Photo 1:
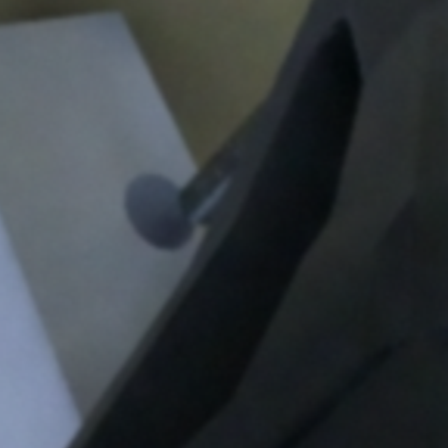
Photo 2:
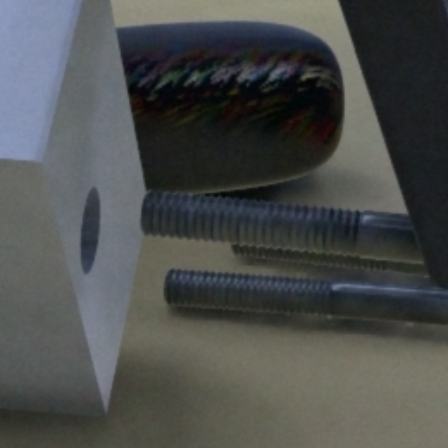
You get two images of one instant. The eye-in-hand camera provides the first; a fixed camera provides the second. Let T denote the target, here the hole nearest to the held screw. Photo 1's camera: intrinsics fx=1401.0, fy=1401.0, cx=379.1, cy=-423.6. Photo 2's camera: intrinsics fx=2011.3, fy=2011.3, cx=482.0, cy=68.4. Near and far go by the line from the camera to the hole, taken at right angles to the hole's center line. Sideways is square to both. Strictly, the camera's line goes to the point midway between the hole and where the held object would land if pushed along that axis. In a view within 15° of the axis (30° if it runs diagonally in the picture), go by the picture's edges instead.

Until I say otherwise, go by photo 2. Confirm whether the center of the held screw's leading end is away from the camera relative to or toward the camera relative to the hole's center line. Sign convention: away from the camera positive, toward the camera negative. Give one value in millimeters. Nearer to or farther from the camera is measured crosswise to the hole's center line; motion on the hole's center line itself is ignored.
-2
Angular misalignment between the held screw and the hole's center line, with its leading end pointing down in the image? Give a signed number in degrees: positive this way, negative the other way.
-1
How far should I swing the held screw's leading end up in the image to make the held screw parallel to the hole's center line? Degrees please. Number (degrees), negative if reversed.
-1
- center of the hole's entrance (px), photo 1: (160, 211)
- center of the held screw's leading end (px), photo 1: (195, 207)
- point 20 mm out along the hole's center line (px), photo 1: (258, 105)
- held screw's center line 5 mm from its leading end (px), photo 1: (220, 180)
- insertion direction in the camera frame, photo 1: [-0.59, 0.73, 0.34]
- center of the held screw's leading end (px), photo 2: (144, 212)
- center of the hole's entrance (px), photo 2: (90, 230)
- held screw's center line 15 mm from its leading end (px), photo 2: (287, 226)
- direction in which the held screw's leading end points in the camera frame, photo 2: [-1.00, -0.10, 0.01]
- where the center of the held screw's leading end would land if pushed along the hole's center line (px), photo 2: (88, 208)
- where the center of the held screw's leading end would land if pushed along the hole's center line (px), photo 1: (167, 238)
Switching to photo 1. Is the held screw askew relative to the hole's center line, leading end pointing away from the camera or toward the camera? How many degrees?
toward, 1 degree
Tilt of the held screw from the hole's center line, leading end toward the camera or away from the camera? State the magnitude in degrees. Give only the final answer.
toward, 1 degree
